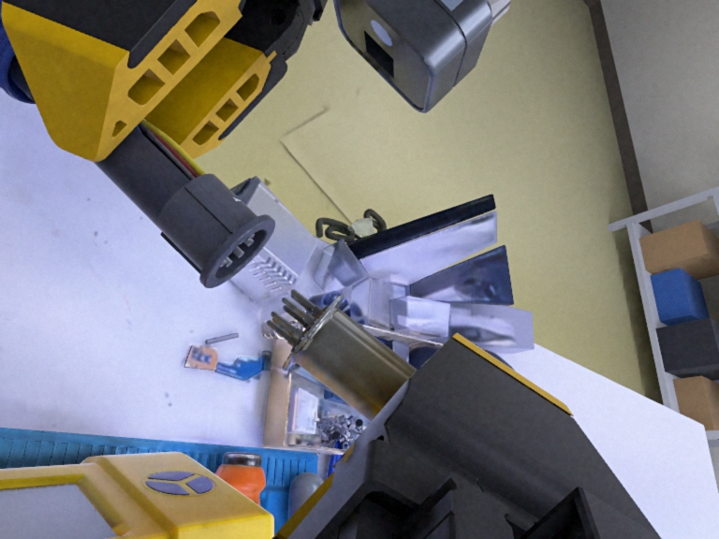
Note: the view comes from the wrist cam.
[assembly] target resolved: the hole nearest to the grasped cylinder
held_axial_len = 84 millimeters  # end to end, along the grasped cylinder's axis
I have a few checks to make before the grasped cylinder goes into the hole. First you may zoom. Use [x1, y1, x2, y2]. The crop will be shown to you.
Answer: [120, 190, 440, 510]
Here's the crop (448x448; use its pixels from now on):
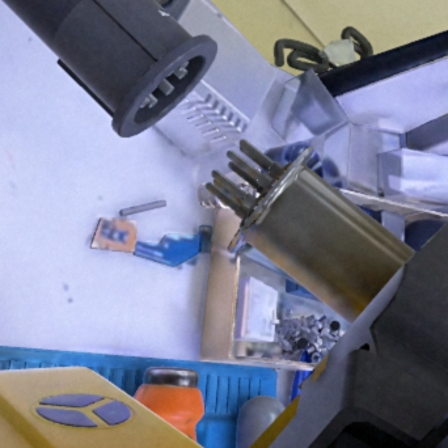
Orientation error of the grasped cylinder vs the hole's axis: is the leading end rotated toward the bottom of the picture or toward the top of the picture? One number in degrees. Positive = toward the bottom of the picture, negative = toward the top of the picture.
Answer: 6
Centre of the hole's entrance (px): (170, 90)
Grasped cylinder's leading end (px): (224, 162)
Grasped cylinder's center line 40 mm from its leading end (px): (368, 275)
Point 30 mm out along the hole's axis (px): (265, 184)
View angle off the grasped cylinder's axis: 81°
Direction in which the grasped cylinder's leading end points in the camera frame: [-0.79, -0.61, 0.07]
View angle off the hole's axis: 76°
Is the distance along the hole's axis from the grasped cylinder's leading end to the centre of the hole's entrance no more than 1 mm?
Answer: No
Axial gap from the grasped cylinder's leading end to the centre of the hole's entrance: 20.4 mm
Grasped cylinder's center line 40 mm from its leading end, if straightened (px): (354, 291)
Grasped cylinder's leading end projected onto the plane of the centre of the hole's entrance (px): (159, 98)
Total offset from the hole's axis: 3.3 mm
